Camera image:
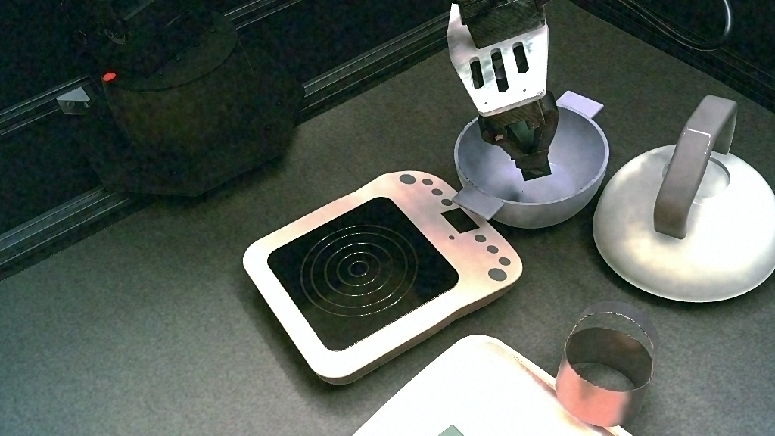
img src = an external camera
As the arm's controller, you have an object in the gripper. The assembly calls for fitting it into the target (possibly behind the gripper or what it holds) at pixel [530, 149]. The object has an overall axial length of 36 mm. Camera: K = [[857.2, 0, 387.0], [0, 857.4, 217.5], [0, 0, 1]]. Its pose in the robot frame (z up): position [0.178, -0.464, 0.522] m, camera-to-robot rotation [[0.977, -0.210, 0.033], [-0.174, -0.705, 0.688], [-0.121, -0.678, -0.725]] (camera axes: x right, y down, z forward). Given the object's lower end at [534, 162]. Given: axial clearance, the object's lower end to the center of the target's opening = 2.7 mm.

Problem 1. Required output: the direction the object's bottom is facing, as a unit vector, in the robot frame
[0.19, -0.03, -0.98]
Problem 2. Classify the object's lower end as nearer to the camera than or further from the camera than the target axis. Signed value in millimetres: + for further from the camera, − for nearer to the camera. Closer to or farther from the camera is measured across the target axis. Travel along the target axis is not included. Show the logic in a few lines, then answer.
Bottom at [534, 162], target at [530, 149]
Gap along the axis ≈ 2.7 mm
Pushed straight in, it lands at [534, 165]
Its miss has a component of 16.1 px nearer to the camera
Scale that way ≈ 0.87 px/mm
Offset = 16.1 / 0.87 = 18.5 mm
So: -18.5
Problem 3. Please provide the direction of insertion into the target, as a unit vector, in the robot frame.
[0.00, 0.00, -1.00]
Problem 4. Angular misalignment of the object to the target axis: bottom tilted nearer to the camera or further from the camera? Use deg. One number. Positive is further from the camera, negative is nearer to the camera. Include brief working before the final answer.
Bottom at [534, 162]
30 mm back along its center line: [526, 135]
If it were straight, that would be at [534, 133]
The difference has a component of 0.8 px nearer to the camera
At about 0.89 px/mm, that's 0.8 / 0.89 = 0.9 mm
Its top leans asin(0.9 / 30) = 2° that way, so its bottom points further from the camera
So: 2
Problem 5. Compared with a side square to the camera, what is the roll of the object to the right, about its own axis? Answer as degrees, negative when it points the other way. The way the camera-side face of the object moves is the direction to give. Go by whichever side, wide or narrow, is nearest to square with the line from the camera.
-1
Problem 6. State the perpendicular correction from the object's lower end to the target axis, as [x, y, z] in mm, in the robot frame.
[2.4, 18.6, 0.0]
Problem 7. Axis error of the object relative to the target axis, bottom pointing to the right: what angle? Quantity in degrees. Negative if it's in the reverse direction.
11
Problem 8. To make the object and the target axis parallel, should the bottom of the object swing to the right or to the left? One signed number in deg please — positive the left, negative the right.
11
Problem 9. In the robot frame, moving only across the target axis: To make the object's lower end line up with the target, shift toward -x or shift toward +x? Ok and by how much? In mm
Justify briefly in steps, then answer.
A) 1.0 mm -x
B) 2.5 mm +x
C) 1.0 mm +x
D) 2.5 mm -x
Move to the right ≈ -3.0 mm, along [0.96, -0.29, 0.00]
Move further from the camera ≈ 18.5 mm, along [0.29, 0.96, 0.00]
x: -3.0 × 0.96 + 18.5 × 0.29 = 2.5 mm
So: B
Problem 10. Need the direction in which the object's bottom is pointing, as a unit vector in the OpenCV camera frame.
[0.31, 0.64, 0.70]
